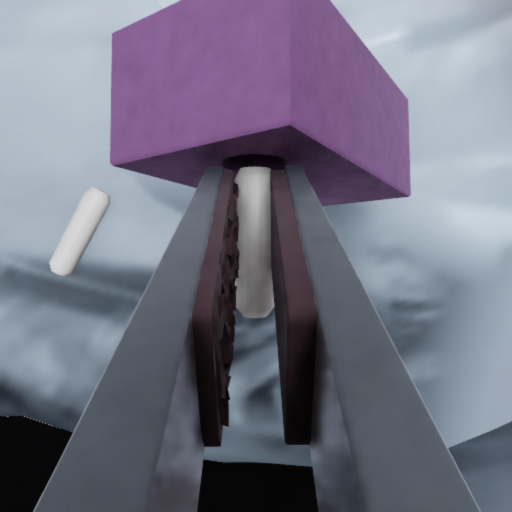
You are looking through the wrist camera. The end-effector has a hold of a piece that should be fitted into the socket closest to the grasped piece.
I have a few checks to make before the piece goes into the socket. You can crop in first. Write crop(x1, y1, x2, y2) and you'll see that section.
crop(100, 100, 340, 340)
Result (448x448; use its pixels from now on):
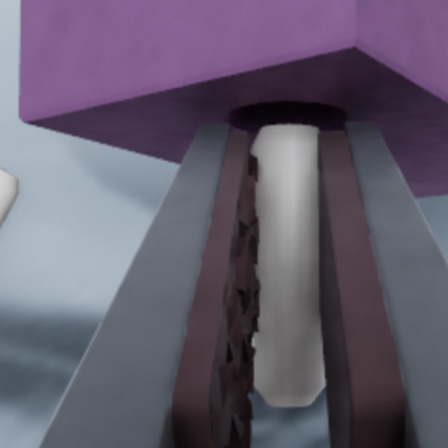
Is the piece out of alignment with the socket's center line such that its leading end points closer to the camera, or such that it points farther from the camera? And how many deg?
closer, 7 deg
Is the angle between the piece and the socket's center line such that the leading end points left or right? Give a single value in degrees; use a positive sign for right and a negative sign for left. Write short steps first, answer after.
Leading end at [289, 124]
30 mm back along its center line: [289, 380]
If it were straight, that would be at [291, 383]
The difference has a component of 1.7 px left
At about 8.62 px/mm, that's 1.7 / 8.62 = 0.2 mm
Its back end leans asin(0.2 / 30) = 0° that way
Final answer: 0
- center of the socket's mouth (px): [287, 119]
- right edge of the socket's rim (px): [351, 119]
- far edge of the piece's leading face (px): [289, 129]
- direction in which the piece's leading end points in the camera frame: [0.00, -1.00, -0.05]
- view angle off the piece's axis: 82 deg
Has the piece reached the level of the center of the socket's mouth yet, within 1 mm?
yes
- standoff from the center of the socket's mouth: 0.6 mm
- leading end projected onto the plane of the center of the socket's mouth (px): [289, 119]
